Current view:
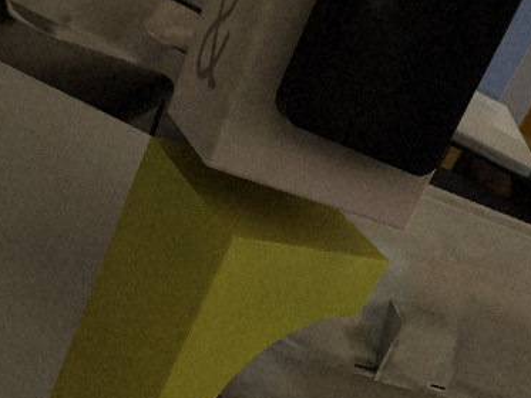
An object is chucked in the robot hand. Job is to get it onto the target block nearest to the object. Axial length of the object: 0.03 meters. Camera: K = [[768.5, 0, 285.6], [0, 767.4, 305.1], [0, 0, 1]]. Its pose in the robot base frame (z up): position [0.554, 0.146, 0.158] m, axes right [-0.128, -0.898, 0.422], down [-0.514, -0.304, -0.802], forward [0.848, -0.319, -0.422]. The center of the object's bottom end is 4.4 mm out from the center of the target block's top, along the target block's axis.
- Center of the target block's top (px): x=270, y=197
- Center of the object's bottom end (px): x=279, y=169
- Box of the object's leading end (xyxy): [165, 112, 407, 233]
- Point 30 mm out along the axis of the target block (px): x=364, y=0
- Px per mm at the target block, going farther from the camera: 2.1
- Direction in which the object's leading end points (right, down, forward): [-0.37, 0.87, 0.31]
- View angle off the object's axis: 80.7°
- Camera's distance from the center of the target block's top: 11.5 cm
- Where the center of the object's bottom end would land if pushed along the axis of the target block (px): x=266, y=195

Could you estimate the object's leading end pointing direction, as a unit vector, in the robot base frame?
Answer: [-0.13, -0.03, -0.99]

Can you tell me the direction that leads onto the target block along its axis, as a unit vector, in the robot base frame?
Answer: [0.00, 0.00, -1.00]

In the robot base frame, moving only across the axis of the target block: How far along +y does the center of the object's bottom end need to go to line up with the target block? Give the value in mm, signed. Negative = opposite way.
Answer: -0.5

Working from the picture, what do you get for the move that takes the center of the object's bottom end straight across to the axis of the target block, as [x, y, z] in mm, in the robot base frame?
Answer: [-0.3, -0.5, 0.0]

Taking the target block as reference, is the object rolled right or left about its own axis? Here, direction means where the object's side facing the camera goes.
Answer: Left

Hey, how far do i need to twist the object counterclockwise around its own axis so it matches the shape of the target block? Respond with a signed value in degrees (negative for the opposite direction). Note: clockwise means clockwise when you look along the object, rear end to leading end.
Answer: 16.6

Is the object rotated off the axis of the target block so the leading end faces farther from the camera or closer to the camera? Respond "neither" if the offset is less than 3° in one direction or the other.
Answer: Closer
